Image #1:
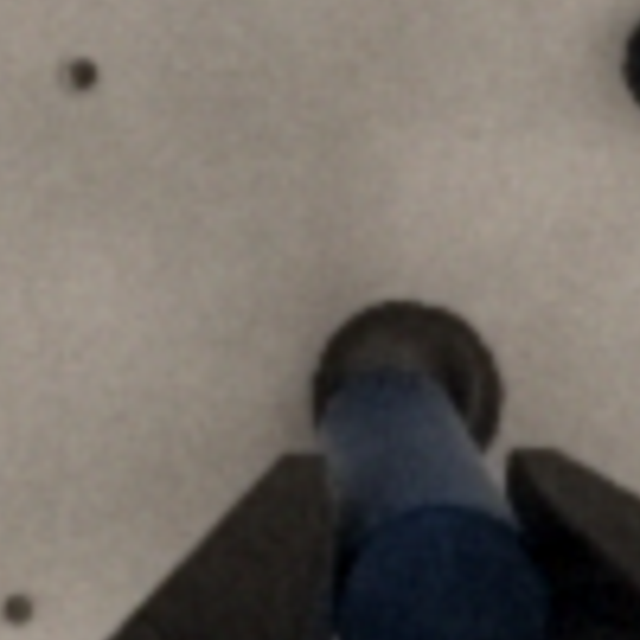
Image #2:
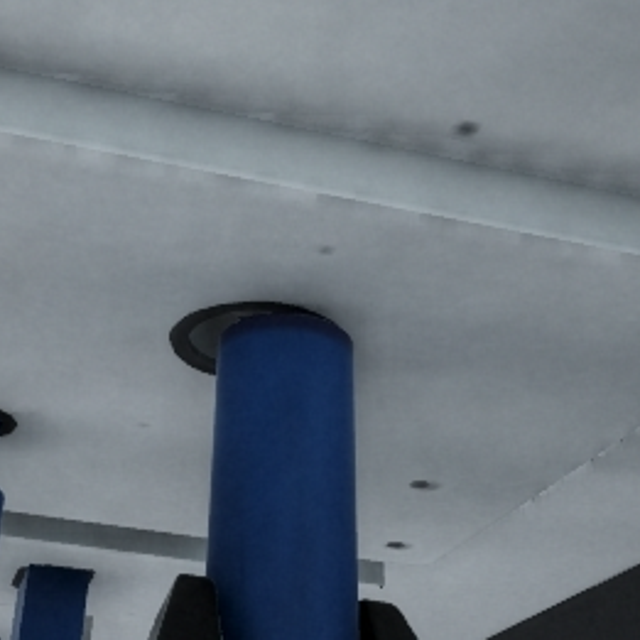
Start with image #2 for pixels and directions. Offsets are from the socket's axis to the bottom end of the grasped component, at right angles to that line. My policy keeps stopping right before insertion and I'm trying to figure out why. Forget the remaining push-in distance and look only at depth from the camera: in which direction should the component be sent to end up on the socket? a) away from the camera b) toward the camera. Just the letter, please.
a
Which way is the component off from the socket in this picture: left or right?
right
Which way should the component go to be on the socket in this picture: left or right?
left
